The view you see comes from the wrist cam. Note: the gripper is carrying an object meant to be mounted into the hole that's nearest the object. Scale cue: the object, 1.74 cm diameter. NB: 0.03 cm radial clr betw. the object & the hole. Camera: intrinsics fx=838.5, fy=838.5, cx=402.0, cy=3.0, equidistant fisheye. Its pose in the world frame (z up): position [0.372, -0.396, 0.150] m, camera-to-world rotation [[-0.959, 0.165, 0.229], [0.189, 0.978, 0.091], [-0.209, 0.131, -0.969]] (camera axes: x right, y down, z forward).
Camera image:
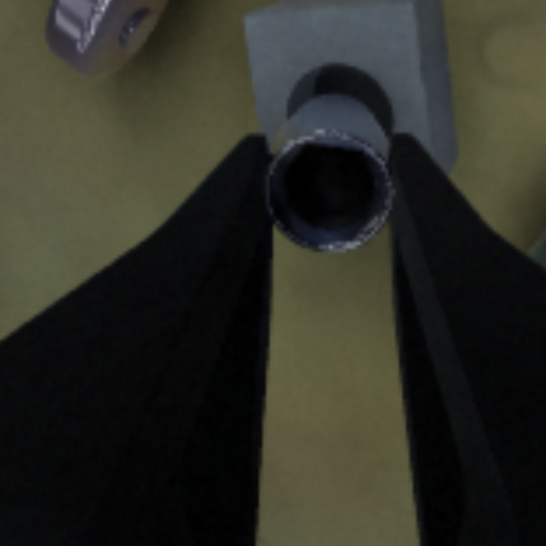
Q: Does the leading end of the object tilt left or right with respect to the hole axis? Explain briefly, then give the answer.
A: Leading end at [334, 136]
20 mm back along its center line: [329, 180]
If it were straight, that would be at [292, 176]
The difference has a component of 35.7 px right
At about 6.98 px/mm, that's 35.7 / 6.98 = 5.1 mm
Its rear end leans asin(5.1 / 20) = 15° that way, so its leading end points left
=> Left

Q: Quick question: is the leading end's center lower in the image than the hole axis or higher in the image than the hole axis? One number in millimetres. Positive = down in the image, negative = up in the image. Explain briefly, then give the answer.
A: Leading end at [334, 136], hole at [339, 118]
Gap along the axis ≈ 2.9 mm
Pushed straight in, it lands at [339, 131]
Its miss has a component of 12.8 px down in the image
Scale that way ≈ 5.92 px/mm
Offset = 12.8 / 5.92 = 2.2 mm
=> 2.2

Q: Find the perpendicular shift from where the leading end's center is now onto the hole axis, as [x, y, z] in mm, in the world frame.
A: [-0.5, -2.1, 0.0]

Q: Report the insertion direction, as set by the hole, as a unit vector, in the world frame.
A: [0.00, 0.00, -1.00]

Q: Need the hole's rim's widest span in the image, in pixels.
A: 112

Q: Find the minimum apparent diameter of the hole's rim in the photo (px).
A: 103

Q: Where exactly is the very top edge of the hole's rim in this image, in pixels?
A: [338, 63]

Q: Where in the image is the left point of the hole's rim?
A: [286, 115]

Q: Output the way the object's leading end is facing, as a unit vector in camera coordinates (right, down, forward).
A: [-0.05, -0.15, 0.99]

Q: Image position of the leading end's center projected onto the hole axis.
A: [334, 123]

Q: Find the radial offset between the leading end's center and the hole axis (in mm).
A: 2.2
